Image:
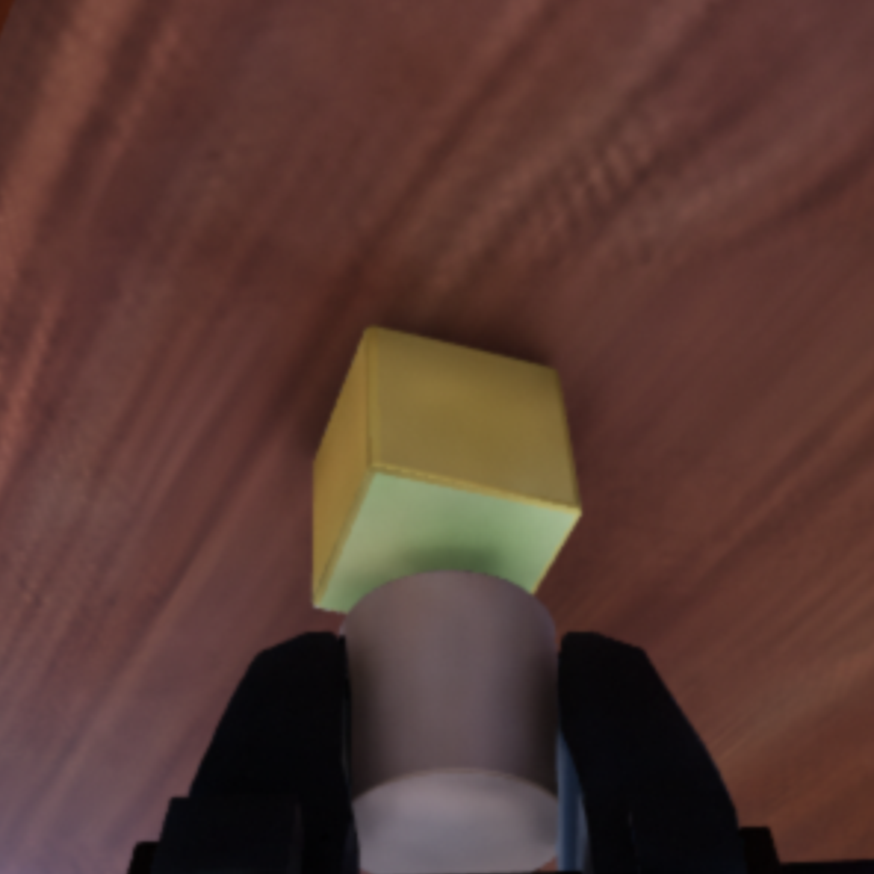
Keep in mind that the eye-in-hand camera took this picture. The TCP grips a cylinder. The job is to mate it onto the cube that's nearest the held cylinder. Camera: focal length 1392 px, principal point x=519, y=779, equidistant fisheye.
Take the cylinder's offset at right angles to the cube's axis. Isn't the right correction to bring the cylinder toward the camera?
Yes
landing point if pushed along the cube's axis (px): x=442, y=579

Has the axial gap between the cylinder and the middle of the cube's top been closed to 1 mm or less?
no
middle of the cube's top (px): x=443, y=561
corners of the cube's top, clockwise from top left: x=369, y=464, x=587, y=511, x=507, y=645, x=308, y=610
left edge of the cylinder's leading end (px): x=339, y=644
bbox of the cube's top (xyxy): [308, 464, 587, 645]
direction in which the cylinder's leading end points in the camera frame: [-0.05, -0.85, 0.53]
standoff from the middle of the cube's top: 10.7 mm
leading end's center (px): x=447, y=639
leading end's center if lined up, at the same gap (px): x=447, y=621
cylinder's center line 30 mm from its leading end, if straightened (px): x=461, y=831
